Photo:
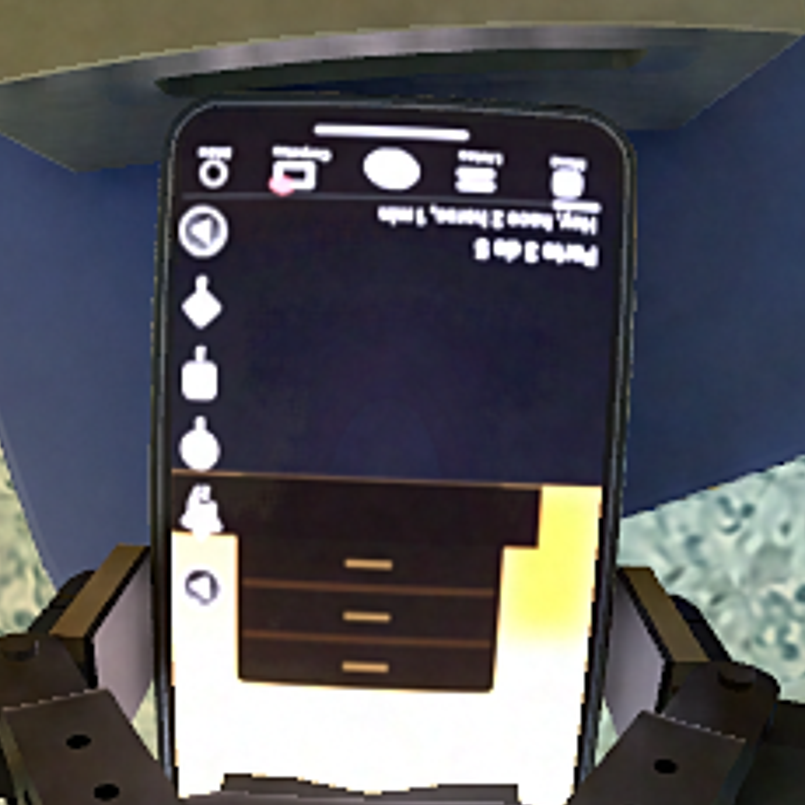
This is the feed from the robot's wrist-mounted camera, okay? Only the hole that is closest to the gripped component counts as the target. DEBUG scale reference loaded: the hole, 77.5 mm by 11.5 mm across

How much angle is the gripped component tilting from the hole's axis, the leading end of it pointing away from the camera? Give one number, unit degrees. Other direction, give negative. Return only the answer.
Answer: 0
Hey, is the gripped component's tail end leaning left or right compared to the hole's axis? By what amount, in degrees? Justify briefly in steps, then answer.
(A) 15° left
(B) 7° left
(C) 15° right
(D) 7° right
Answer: Leading end at [402, 99]
50 mm back along its center line: [389, 405]
If it were straight, that would be at [424, 405]
The difference has a component of 35.4 px left
At about 6.25 px/mm, that's 35.4 / 6.25 = 5.7 mm
Its tail end leans asin(5.7 / 50) = 7° that way, so its leading end points right
Final answer: B
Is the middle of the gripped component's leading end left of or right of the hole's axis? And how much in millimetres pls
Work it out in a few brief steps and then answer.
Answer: Leading end at [402, 99], hole at [402, 65]
Gap along the axis ≈ 4.1 mm
Pushed straight in, it lands at [401, 75]
Its miss has a component of 2.1 px left
Scale that way ≈ 6.28 px/mm
Offset = 2.1 / 6.28 = 0.3 mm
Final answer: 0.3 mm left
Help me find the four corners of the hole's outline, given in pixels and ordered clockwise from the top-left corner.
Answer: [150, 79], [652, 48], [633, 69], [168, 99]
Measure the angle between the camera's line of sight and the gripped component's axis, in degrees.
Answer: 74
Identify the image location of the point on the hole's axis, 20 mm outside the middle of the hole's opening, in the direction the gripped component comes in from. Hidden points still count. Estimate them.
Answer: [411, 187]
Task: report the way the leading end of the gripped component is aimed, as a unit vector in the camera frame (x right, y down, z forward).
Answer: [0.04, -0.99, -0.12]
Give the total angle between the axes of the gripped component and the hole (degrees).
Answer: 7
